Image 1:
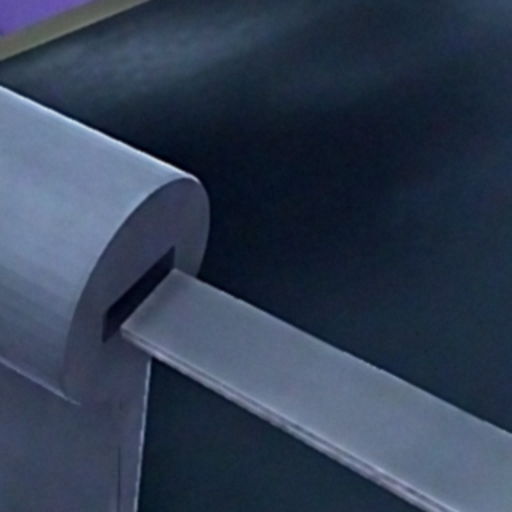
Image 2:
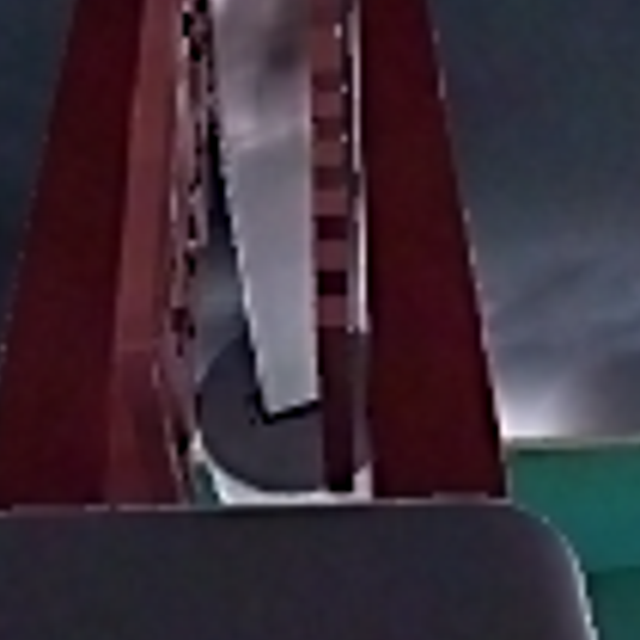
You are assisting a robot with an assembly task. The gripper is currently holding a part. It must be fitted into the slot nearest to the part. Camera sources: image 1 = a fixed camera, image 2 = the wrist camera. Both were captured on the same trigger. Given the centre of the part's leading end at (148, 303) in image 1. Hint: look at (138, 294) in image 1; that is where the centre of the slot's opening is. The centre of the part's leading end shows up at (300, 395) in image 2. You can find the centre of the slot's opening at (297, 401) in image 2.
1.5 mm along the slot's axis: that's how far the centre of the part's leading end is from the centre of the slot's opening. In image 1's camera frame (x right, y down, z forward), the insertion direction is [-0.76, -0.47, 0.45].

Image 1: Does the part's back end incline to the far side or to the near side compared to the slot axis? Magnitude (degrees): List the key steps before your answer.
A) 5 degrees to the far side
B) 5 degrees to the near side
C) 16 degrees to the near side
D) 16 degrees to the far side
Leading end at (148, 303)
30 mm back along its center line: (429, 455)
If it were straight, that would be at (438, 453)
The difference has a component of 6.0 px to the near side
At about 2.33 px/mm, that's 6.0 / 2.33 = 2.6 mm
Its back end leans asin(2.6 / 30) = 5° that way, so its leading end points to the far side
Answer: B

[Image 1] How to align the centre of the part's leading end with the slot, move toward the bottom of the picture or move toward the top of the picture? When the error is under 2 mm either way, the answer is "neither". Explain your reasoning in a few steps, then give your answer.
Leading end at (148, 303), slot at (138, 294)
Gap along the axis ≈ 1.5 mm
Pushed straight in, it lands at (135, 296)
Its miss has a component of 3.3 px toward the bottom of the picture
Scale that way ≈ 10.71 px/mm
Offset = 3.3 / 10.71 = 0.3 mm
Answer: neither

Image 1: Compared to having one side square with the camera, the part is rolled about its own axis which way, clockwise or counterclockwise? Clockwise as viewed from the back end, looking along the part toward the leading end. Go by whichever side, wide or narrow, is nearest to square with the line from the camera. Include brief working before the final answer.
Across its leading end, its midline runs from (120, 333) to (176, 273)
Square to the camera, that would run from (126, 342) to (171, 263)
So it's rolled about 28° clockwise
Answer: Clockwise

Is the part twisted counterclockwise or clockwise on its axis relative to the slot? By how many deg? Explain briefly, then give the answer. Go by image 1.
Across its leading end, its midline runs from (120, 333) to (176, 273)
Matched to the slot, that would run from (119, 327) to (177, 279)
So it's rolled about 11° counterclockwise
Answer: Counterclockwise, 11 degrees

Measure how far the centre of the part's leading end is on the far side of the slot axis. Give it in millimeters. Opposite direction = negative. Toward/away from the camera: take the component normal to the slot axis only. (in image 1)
-0.5
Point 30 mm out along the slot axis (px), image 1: (425, 442)
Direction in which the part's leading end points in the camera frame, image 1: [-0.71, -0.48, 0.52]
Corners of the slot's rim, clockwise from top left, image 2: (250, 395), (338, 378), (344, 407), (255, 424)
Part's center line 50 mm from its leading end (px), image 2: (275, 119)
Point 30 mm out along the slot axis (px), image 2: (260, 247)
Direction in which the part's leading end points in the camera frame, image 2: [-0.03, 0.51, 0.86]
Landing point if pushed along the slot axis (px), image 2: (302, 402)
